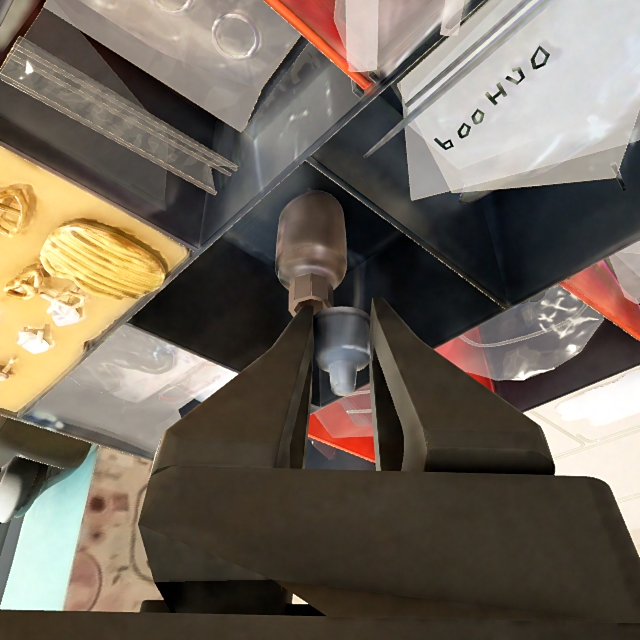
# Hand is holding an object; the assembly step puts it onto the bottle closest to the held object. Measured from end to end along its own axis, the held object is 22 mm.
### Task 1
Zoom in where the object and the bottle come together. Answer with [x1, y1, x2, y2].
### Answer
[250, 250, 420, 420]
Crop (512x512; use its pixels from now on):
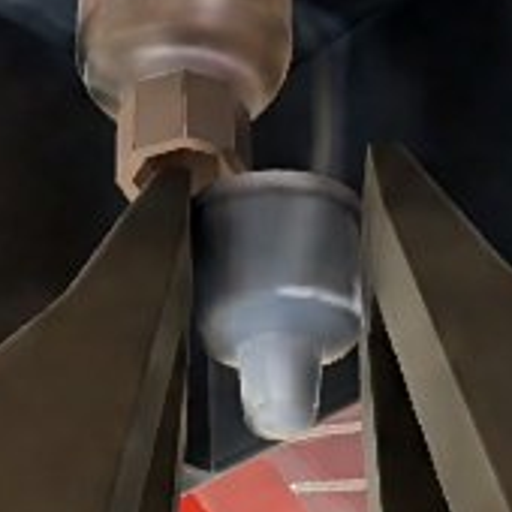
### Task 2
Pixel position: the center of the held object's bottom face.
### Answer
(272, 213)
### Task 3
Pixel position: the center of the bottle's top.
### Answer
(184, 180)
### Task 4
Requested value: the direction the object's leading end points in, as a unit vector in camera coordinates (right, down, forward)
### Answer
[-0.01, -0.86, 0.50]
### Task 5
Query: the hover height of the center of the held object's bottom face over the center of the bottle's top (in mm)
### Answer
3.2 mm
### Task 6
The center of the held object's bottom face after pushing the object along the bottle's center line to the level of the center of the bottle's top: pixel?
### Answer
(271, 186)
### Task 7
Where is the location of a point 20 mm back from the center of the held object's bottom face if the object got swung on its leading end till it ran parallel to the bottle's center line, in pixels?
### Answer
(281, 396)
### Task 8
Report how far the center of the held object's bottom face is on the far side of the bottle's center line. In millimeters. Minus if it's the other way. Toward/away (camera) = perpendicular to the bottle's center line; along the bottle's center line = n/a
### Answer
1.4
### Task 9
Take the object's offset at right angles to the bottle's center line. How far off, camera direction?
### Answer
1.4 mm too far from the camera.
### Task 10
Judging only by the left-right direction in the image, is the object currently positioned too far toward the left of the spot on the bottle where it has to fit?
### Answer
No
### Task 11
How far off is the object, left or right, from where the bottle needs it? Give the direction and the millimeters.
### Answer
8.2 mm right
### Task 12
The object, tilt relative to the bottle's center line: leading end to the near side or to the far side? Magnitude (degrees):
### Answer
Near side, 7.0°
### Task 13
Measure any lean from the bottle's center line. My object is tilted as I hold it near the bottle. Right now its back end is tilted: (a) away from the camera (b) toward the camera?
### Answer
a
